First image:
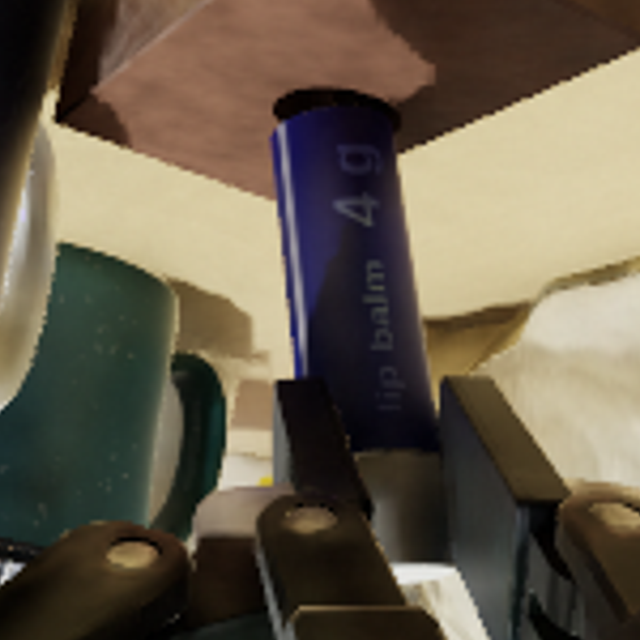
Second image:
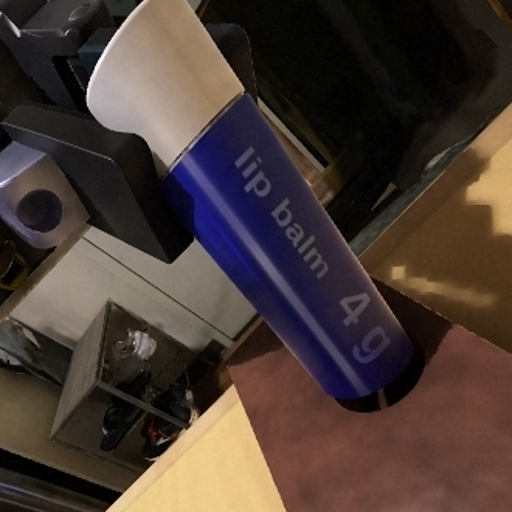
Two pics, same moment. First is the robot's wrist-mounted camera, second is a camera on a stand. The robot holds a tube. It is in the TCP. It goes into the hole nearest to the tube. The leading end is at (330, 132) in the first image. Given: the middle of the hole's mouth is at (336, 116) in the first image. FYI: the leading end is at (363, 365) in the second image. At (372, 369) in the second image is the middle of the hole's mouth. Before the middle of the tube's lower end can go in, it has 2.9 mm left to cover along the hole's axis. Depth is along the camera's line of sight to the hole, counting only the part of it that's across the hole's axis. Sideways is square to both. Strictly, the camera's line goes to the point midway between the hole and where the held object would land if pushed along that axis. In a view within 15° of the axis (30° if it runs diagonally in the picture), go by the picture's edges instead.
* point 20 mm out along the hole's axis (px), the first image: (320, 235)
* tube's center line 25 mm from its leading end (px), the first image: (349, 282)
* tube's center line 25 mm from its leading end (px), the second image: (295, 274)
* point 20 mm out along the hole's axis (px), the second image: (313, 319)
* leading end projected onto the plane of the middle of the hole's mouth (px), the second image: (371, 371)
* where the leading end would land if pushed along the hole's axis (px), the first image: (333, 116)
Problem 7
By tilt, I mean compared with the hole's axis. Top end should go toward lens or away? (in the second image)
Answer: toward
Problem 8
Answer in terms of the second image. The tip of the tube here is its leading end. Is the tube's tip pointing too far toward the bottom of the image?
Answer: Yes
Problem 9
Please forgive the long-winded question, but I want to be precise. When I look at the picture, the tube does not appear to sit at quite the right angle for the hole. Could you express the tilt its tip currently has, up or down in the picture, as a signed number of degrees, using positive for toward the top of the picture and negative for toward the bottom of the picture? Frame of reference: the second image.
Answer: -10°
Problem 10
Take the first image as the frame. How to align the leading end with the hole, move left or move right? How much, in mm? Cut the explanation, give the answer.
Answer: right, 0.6 mm
